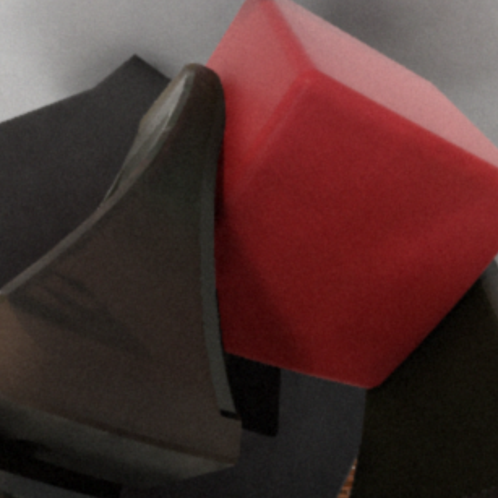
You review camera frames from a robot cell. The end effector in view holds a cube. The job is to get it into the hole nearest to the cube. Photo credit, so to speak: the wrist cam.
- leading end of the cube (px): [247, 277]
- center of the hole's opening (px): [196, 304]
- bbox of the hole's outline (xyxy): [67, 169, 284, 439]
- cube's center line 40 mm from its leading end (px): [363, 124]
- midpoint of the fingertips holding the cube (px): [308, 159]
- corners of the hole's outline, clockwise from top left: [124, 169], [284, 261], [277, 439], [67, 359]
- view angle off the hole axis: 43.7 deg
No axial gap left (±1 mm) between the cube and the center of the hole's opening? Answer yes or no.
no
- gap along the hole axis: 19.3 mm
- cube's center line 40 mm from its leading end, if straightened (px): [400, 178]
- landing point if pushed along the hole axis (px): [190, 310]
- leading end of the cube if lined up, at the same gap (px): [252, 272]
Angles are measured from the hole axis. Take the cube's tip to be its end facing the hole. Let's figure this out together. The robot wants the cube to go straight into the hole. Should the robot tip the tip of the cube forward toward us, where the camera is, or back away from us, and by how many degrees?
Back away from us, 8.1 degrees.
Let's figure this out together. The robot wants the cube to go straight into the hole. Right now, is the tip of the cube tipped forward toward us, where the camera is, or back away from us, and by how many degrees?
Forward toward us, 8.1 degrees.
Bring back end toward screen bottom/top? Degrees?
Toward screen bottom, 17.4°
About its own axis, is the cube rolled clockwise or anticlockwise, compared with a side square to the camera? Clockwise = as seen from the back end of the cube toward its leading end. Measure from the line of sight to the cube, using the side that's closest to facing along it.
anticlockwise
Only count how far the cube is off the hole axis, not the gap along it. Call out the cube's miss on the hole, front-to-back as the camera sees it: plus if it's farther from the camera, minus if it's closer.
-2.3 mm
